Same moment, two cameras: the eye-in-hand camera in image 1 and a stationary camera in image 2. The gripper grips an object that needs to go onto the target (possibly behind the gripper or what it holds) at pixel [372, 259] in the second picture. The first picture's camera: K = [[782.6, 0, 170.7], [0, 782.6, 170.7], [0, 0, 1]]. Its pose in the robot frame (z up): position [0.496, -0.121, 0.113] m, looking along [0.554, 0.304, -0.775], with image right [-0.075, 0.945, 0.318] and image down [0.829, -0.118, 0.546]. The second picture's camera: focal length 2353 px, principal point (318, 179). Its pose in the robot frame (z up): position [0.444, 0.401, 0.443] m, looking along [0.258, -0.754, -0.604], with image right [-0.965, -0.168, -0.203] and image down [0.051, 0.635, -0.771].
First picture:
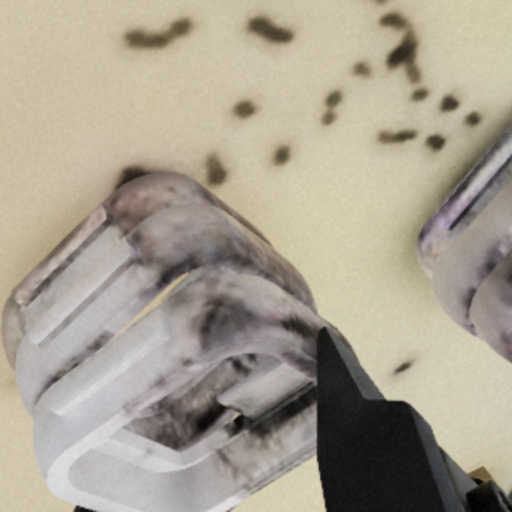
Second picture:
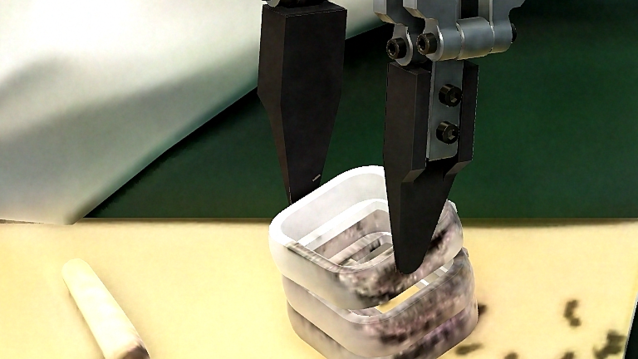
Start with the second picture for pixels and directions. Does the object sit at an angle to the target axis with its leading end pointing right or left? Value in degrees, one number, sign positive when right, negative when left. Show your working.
Leading end at (369, 251)
10 mm back along its center line: (359, 222)
If it were straight, that would be at (362, 224)
The difference has a component of 2.3 px left
At about 3.63 px/mm, that's 2.3 / 3.63 = 0.6 mm
Its rear end leans asin(0.6 / 10) = 3° that way, so its leading end points right
So: 3
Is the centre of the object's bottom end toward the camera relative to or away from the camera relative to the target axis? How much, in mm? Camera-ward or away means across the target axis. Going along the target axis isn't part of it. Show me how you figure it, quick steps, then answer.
The second picture: leading end at (369, 251), target at (372, 259)
The first picture: leading end at (194, 385), target at (181, 369)
Let g be the gap along the axis, d the offset away from the second picture's camera, and s the offset to the right in the second picture
s ≈ -0.3 mm
In the second picture it looks 2.4 mm out along the axis: 0.77 g + 0.63 d = 2.4
In the first picture it looks 0.8 mm across the axis (right is positive): -1.0 d + 0.05 s = 0.8
Solving: g = 3.8 mm, d = -0.8 mm
So: 0.8 mm toward
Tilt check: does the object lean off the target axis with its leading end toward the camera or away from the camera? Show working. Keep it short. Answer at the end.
If it were straight, the object would be seen about 51° from end-on
It's seen about 58° from end-on
Its rear end leans 58 - 51 = 7° away from the camera, so its leading end points toward the camera
So: toward
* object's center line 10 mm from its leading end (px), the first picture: (208, 436)
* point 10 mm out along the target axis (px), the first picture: (201, 414)
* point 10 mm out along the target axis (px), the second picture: (365, 232)
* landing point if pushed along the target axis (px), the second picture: (372, 262)
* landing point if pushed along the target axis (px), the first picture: (186, 368)
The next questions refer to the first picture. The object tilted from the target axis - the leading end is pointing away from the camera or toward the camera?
toward
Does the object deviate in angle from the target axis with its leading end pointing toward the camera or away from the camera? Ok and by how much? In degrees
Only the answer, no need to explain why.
3° toward
